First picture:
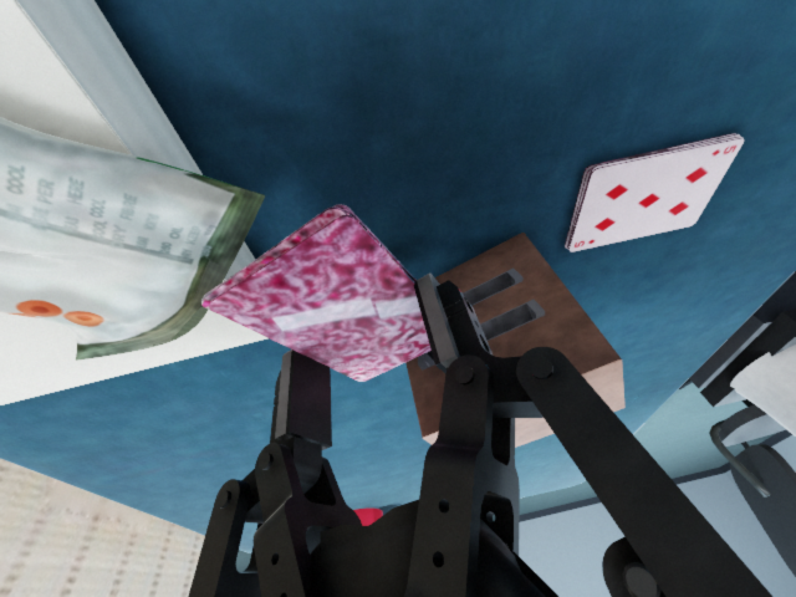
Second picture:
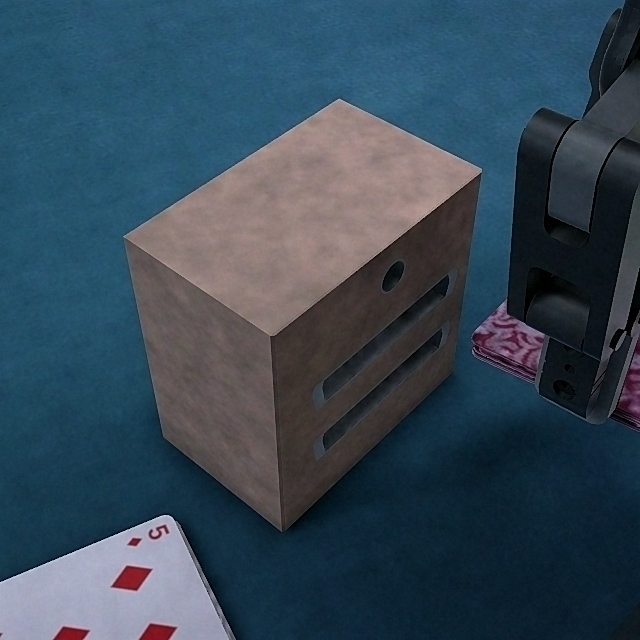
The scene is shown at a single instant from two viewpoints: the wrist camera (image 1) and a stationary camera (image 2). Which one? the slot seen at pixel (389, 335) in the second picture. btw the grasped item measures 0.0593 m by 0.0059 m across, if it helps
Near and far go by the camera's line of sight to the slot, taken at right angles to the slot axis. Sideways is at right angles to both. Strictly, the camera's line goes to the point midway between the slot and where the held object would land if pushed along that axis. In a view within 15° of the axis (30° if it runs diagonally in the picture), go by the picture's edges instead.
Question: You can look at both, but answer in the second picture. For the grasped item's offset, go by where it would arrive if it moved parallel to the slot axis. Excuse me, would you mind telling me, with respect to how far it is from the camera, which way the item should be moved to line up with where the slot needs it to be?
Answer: Nearer the camera
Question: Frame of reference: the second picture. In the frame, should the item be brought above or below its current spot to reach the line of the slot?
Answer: Below
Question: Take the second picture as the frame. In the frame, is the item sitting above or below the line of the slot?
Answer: Above
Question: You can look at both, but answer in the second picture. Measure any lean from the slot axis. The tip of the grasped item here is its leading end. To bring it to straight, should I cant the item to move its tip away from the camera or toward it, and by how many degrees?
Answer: Tip toward the camera, 3°
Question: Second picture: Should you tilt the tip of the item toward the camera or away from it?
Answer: toward
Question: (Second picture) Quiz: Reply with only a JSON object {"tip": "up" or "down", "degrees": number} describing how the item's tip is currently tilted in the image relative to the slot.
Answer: {"tip": "down", "degrees": 7}
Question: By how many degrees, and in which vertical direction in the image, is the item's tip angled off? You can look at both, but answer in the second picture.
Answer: 7° down
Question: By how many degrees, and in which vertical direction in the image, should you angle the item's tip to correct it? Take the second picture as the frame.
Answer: 7° up
